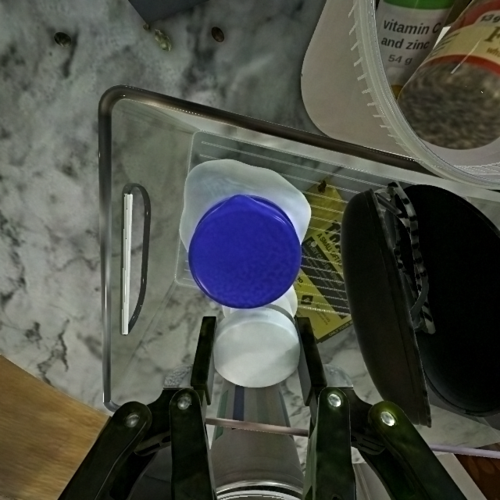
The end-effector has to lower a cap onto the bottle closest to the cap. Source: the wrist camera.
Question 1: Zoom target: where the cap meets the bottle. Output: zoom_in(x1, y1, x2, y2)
zoom_in(190, 240, 340, 390)
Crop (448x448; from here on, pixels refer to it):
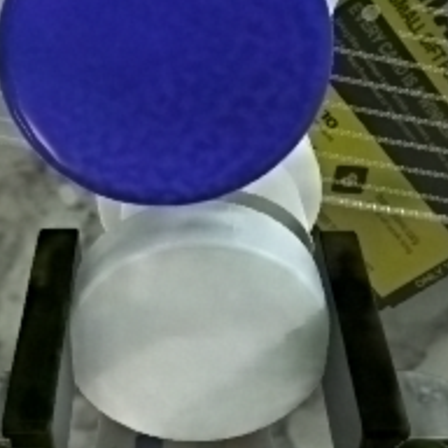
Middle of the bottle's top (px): (216, 272)
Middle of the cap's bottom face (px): (196, 301)
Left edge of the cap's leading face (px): (72, 310)
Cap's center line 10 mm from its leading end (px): (198, 344)
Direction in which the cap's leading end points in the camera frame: [-0.01, -0.40, 0.92]
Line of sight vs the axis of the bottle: 42 degrees
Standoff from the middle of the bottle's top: 11.2 mm
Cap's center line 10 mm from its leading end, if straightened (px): (199, 344)
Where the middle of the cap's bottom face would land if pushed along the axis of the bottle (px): (194, 260)
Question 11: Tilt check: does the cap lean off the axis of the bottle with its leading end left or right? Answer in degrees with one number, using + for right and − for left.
1
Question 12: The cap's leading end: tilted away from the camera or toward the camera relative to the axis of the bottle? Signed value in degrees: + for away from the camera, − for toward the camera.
0
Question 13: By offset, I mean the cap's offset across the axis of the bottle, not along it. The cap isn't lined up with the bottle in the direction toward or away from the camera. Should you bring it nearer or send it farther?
Farther
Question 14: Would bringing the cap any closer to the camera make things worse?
Yes
